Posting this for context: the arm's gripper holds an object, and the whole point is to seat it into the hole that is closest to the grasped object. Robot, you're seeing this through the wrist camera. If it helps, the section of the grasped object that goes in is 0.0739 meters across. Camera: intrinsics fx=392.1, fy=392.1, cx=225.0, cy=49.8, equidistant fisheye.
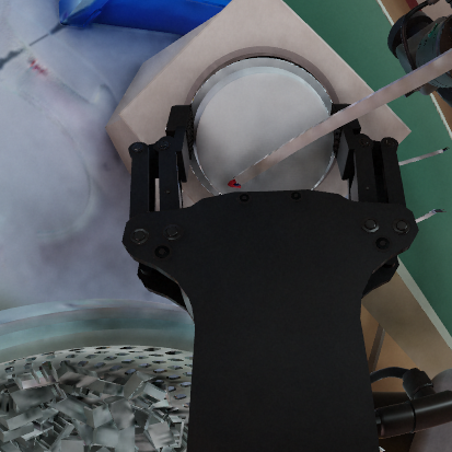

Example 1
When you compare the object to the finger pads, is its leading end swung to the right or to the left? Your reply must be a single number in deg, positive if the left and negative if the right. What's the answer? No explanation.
1

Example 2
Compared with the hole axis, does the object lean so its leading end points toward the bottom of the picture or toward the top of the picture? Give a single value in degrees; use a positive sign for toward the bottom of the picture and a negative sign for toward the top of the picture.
-4

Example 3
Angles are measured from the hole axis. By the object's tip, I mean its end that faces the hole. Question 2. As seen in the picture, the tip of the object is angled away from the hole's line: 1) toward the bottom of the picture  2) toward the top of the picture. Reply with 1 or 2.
2

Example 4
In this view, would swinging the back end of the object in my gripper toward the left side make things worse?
No

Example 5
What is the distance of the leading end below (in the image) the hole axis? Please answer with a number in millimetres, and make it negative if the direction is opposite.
3
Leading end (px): (262, 135)
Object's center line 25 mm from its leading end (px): (266, 144)
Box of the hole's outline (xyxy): [186, 52, 337, 202]
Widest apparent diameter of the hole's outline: 150 px
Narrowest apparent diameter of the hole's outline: 149 px
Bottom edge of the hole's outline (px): (259, 202)
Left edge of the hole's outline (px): (186, 127)
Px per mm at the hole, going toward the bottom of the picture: 2.0

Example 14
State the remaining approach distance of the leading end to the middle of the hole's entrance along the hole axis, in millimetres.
Hard to tell from nearly end-on: roughly 0 to 17 mm. A look from the side would settle it.
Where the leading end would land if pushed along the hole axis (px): (263, 134)
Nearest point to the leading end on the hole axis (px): (258, 129)
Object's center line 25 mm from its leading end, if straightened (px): (255, 140)
